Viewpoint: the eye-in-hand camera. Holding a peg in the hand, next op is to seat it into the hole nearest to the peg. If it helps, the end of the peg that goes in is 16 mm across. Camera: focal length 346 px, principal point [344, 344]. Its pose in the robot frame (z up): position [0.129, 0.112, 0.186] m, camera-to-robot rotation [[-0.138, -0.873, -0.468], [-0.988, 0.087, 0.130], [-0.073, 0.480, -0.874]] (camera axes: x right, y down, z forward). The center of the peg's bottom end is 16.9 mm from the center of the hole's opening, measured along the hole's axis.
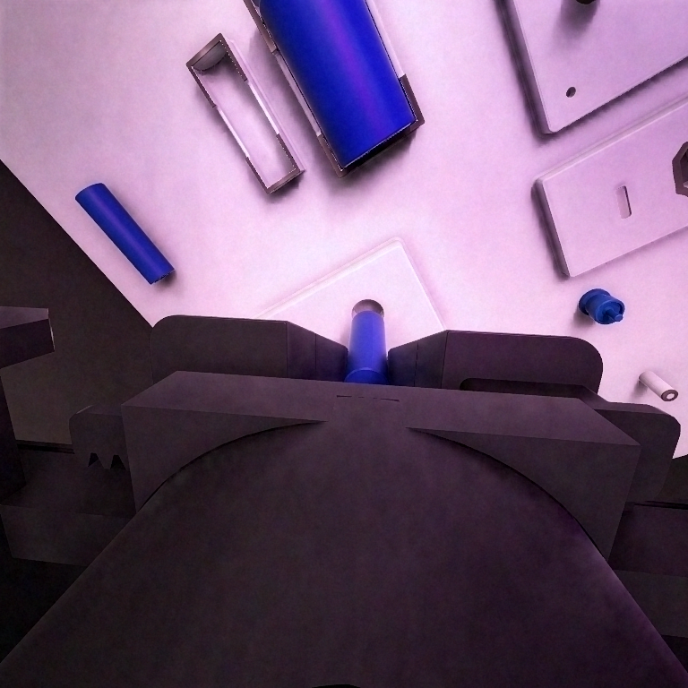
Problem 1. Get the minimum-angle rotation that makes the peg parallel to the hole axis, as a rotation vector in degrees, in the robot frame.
[0, 1, 0]
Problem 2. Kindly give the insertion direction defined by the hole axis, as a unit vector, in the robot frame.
[0.00, 0.00, -1.00]
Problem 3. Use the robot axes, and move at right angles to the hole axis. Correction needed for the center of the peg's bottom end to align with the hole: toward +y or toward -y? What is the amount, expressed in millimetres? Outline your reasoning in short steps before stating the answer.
Move to the right ≈ -0.2 mm, along [-0.13, -0.99, 0.00]
Move further from the camera ≈ 1.9 mm, along [-0.99, 0.13, 0.00]
y: -0.2 × -0.99 + 1.9 × 0.13 = 0.4 mm
Answer: 0.4 mm +y
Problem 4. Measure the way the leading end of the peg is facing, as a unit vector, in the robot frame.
[0.01, 0.00, -1.00]
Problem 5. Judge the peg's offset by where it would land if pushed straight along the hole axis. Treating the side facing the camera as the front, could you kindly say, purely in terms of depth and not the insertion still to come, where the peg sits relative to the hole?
In front of it
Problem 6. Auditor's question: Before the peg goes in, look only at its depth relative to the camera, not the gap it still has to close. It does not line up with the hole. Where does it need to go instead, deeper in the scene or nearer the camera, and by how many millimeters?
Deeper in the scene, 1.9 mm
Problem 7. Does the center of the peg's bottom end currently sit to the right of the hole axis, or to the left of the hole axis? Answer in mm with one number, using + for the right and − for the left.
+0.2
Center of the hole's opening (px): [367, 314]
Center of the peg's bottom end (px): [367, 325]
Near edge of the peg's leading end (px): [368, 309]
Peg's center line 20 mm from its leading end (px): [367, 346]
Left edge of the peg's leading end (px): [351, 324]
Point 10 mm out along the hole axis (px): [367, 322]
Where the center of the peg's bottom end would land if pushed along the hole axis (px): [368, 311]
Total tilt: 1°
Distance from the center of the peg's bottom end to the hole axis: 1.9 mm
